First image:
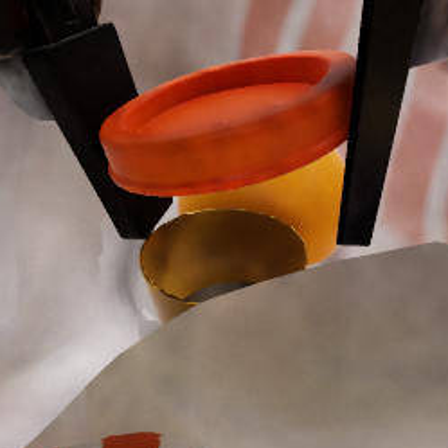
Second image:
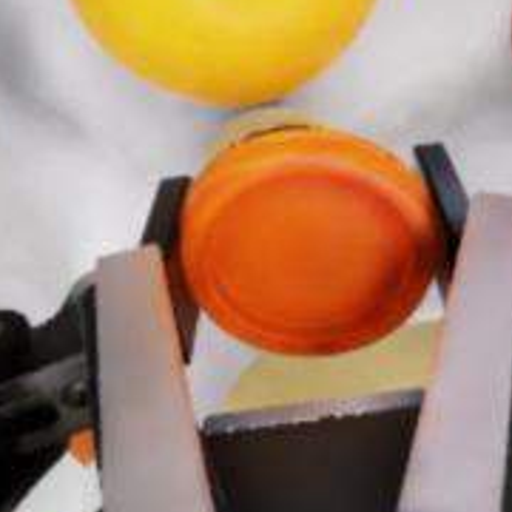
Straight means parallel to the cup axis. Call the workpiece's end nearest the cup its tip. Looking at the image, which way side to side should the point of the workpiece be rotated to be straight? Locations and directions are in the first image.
Left

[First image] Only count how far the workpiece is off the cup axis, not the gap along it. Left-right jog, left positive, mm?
2.4 mm

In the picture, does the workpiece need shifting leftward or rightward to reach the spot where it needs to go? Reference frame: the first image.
It needs shifting leftward.

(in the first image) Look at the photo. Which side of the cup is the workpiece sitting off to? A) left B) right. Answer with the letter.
B

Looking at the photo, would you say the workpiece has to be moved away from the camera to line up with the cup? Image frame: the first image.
No

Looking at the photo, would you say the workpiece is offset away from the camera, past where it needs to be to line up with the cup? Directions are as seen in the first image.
Yes

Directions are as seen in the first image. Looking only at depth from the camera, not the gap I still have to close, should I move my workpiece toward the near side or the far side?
Toward the near side.
